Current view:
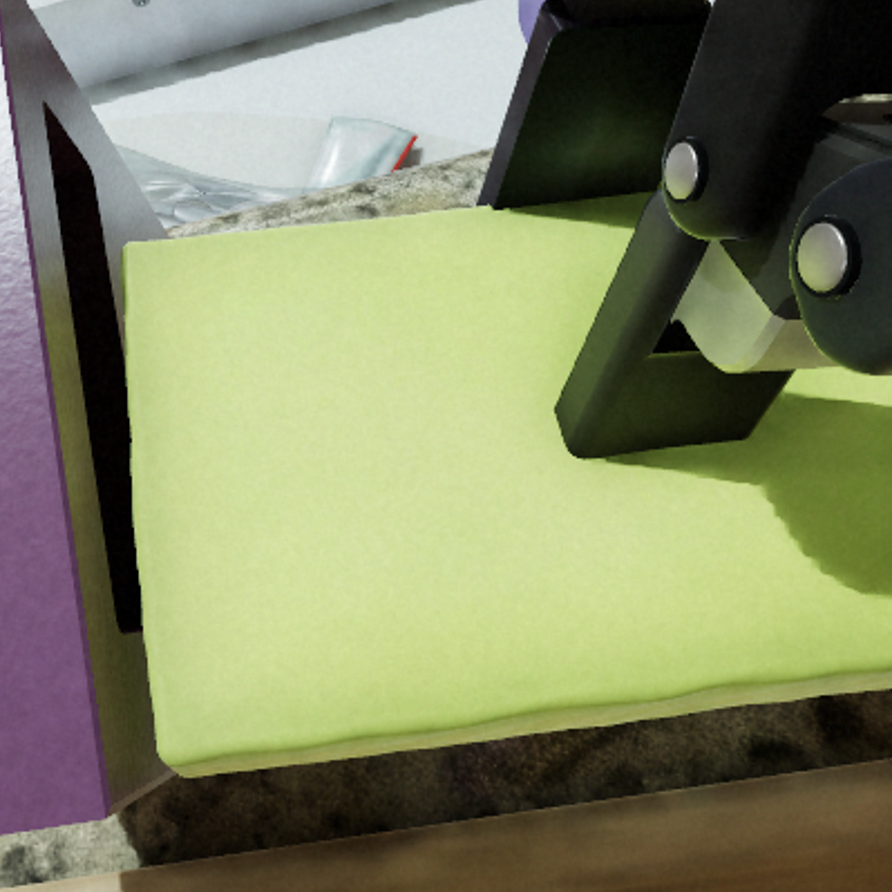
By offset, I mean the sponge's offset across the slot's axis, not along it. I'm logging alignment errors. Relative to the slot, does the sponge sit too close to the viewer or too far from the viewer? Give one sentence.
It sits too close to the viewer.
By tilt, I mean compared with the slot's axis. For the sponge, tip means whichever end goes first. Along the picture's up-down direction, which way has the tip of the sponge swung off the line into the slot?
Upward
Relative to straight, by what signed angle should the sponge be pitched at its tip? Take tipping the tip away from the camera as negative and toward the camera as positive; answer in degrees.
-8°
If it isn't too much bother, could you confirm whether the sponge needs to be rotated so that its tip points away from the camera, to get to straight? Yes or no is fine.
Yes
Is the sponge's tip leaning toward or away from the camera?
It's leaning toward the camera.
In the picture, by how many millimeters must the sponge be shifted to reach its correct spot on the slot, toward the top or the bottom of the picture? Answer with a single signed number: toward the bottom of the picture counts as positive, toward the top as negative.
-18.7 mm
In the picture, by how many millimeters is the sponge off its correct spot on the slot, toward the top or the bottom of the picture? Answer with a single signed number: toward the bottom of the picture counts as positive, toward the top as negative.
+18.7 mm
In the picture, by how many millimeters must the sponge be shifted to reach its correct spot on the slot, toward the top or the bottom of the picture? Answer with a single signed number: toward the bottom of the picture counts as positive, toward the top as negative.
-18.7 mm
